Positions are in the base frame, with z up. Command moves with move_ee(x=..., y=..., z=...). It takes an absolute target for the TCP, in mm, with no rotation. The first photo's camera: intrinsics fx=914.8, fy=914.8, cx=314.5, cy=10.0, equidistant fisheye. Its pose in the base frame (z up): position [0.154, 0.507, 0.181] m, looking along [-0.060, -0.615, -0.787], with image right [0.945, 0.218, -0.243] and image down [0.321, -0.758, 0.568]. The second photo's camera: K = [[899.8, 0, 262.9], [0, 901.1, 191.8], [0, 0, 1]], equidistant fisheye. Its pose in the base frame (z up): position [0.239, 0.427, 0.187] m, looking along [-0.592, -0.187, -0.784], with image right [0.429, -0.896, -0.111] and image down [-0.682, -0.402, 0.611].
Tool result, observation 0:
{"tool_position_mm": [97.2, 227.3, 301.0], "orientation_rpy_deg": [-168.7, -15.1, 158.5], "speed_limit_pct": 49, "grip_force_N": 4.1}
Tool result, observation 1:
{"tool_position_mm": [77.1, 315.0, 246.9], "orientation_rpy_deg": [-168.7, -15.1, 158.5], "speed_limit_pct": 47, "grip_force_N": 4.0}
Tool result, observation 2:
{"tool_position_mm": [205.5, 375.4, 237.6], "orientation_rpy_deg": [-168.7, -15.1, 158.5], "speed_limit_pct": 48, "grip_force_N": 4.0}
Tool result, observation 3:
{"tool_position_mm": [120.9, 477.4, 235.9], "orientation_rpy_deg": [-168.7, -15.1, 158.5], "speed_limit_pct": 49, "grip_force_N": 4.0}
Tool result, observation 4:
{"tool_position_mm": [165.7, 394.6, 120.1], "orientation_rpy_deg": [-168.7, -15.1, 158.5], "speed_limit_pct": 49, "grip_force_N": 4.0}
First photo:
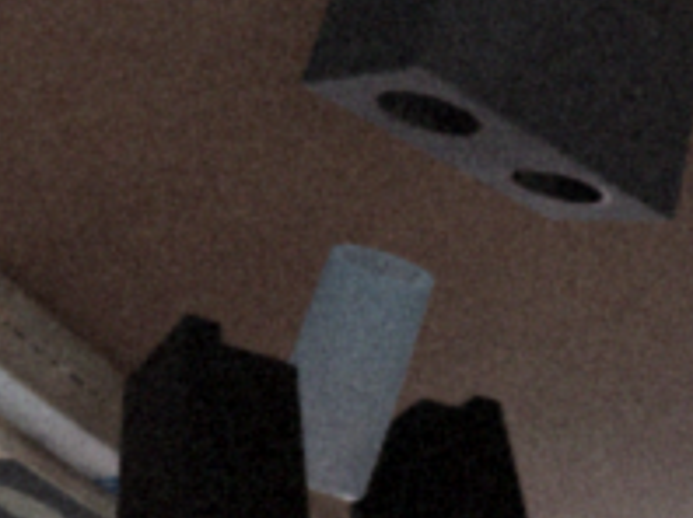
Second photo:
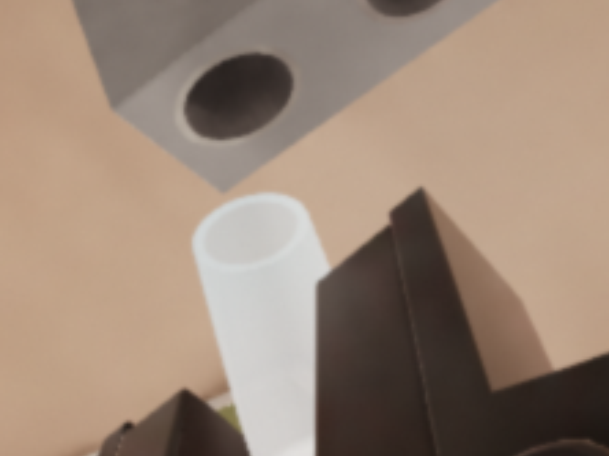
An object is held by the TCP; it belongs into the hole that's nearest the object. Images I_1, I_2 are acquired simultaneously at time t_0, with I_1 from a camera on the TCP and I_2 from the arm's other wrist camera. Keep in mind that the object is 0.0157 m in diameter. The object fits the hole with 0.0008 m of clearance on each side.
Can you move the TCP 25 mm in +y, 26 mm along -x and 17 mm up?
move_ee(x=139.7, y=419.6, z=137.1)
